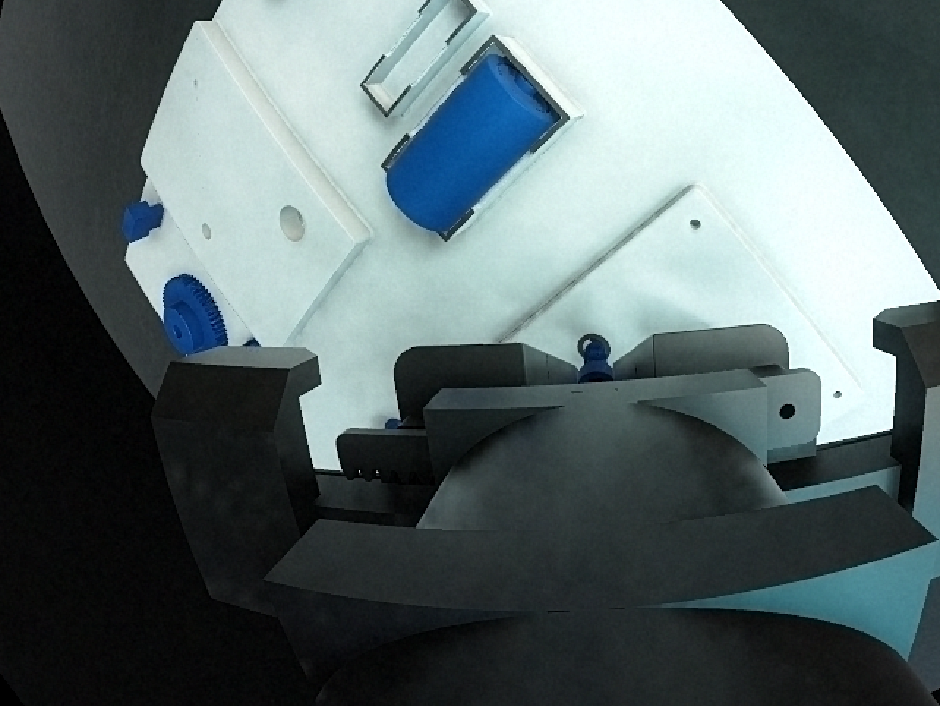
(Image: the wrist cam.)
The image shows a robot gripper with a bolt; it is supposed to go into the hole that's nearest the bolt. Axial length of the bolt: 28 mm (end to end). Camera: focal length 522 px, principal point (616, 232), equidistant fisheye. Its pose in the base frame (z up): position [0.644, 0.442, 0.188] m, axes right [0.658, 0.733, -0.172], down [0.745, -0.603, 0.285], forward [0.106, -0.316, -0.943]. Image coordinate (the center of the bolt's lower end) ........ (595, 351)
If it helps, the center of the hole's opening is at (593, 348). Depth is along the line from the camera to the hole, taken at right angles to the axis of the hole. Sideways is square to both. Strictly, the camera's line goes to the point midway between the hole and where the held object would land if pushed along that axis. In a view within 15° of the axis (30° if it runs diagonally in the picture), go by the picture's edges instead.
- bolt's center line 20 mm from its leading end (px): (596, 376)
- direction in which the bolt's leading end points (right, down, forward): [-0.05, -0.21, 0.98]
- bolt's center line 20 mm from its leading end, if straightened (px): (583, 380)
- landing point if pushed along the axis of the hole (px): (599, 342)
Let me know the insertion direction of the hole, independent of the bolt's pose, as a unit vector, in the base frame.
[0.00, 0.00, -1.00]
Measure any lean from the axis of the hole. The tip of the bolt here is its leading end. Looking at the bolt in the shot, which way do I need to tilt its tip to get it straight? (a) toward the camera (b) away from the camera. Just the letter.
a
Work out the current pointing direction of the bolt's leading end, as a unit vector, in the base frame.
[-0.09, -0.22, -0.97]
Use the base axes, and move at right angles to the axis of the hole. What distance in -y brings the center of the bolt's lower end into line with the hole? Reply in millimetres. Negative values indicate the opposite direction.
3.7
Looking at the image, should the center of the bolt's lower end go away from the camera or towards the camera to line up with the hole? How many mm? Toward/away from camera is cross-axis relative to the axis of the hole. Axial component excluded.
away, 3.6 mm
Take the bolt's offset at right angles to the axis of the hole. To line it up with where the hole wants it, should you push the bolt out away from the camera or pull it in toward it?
Push out
